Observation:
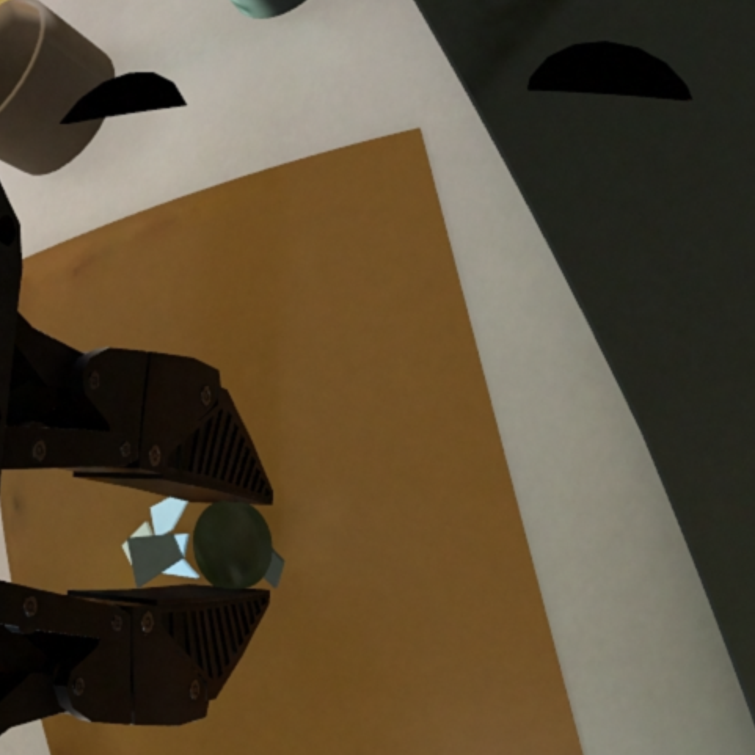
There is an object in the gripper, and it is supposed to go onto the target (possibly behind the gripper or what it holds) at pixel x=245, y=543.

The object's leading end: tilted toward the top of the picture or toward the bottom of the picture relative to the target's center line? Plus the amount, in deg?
Down, 2°

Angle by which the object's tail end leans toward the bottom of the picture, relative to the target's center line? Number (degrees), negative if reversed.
-2

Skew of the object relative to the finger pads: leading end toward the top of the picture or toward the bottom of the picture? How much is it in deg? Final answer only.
Up, 7°

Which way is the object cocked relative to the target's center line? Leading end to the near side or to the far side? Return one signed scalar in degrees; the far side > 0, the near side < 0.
-10

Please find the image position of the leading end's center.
(238, 544)

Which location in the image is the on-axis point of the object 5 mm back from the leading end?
(227, 545)

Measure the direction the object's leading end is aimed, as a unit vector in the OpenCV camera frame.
[0.30, 0.03, 0.95]

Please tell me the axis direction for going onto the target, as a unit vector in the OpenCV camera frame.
[0.13, 0.02, 0.99]

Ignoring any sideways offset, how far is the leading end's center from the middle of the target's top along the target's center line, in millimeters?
4.9 mm

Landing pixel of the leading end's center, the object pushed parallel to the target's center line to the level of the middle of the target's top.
(246, 543)

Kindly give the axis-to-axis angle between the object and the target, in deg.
10°

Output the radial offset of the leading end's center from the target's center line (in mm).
0.4 mm
